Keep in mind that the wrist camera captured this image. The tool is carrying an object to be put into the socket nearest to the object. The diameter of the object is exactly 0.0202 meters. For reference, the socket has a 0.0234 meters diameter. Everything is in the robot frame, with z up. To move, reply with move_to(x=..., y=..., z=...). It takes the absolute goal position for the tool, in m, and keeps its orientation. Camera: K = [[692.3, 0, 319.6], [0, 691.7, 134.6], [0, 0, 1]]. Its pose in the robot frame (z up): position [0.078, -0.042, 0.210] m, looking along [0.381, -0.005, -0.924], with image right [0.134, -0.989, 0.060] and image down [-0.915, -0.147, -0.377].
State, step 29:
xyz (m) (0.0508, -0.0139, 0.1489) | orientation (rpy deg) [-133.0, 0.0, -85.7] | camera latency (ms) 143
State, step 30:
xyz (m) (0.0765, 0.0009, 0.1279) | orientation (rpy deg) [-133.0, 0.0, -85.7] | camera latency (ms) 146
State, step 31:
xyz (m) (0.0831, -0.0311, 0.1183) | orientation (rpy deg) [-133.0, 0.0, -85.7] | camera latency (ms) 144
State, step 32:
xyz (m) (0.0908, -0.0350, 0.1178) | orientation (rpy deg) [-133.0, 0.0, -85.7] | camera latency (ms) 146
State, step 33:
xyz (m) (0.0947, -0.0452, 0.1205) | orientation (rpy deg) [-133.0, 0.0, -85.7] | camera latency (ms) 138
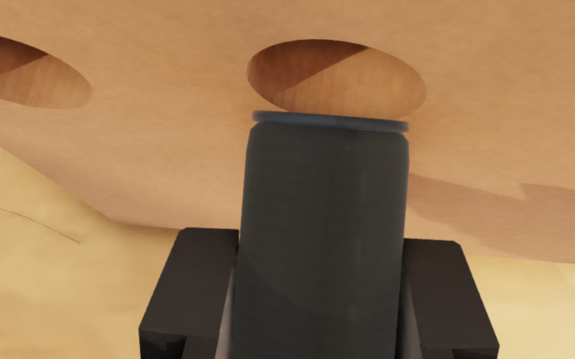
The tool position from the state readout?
(0.0947, -0.0452, 0.1205)

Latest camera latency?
138 ms

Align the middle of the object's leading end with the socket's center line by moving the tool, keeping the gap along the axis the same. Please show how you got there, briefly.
Now at (0.0947, -0.0452, 0.1205)
Move by (0.0000, -0.0001, -0.0019)
x: 0.0947 + 0.0000 = 0.0947
y: -0.0452 - 0.0001 = -0.0453
z: 0.1205 - 0.0019 = 0.1186
So: move_to(x=0.0947, y=-0.0453, z=0.1186)
